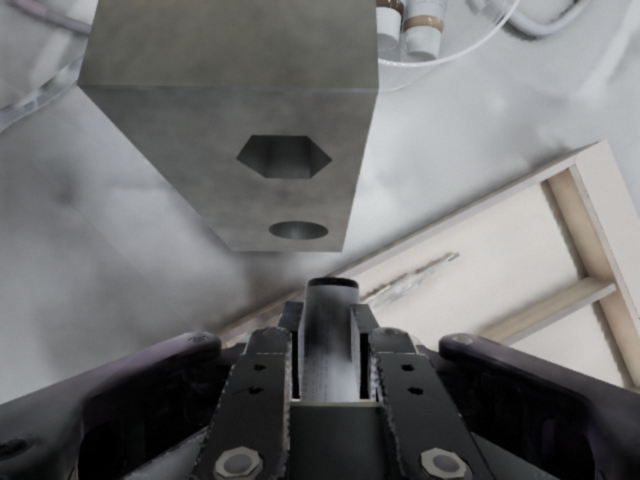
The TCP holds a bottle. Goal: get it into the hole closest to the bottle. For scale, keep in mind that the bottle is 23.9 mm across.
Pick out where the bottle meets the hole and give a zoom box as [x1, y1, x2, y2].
[170, 110, 490, 430]
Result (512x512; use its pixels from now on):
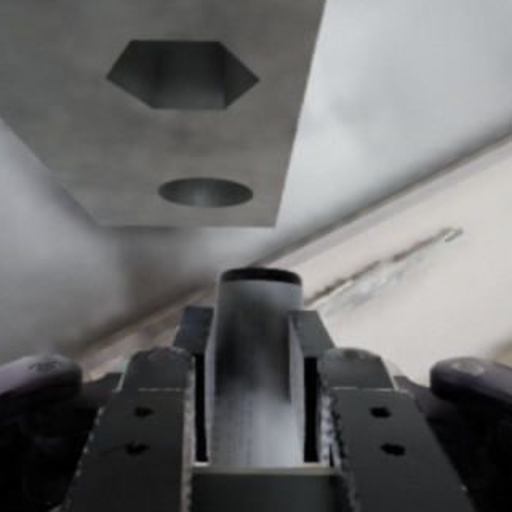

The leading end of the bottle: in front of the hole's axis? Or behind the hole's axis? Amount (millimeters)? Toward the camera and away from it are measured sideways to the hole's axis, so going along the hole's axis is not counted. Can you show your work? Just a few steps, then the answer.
Leading end at (260, 273), hole at (205, 193)
Gap along the axis ≈ 25.8 mm
Pushed straight in, it lands at (260, 185)
Its miss has a component of 9.8 px toward the viewer
Scale that way ≈ 1.06 px/mm
Offset = 9.8 / 1.06 = 9.2 mm
So: 9.2 mm in front

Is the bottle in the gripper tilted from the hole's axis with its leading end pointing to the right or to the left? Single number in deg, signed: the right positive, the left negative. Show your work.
Leading end at (260, 273)
30 mm back along its center line: (257, 387)
If it were straight, that would be at (259, 387)
The difference has a component of 2.1 px to the left
At about 3.82 px/mm, that's 2.1 / 3.82 = 0.5 mm
Its back end leans asin(0.5 / 30) = 1° that way, so its leading end points to the right
So: 1

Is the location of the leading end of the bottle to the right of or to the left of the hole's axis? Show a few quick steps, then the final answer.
Leading end at (260, 273), hole at (205, 193)
Gap along the axis ≈ 25.8 mm
Pushed straight in, it lands at (260, 185)
Its miss has a component of 55.1 px to the right
Scale that way ≈ 3.36 px/mm
Offset = 55.1 / 3.36 = 16.4 mm
So: Right
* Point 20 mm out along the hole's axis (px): (203, 258)
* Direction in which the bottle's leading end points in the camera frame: [0.04, -0.96, 0.28]
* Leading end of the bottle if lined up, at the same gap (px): (202, 278)
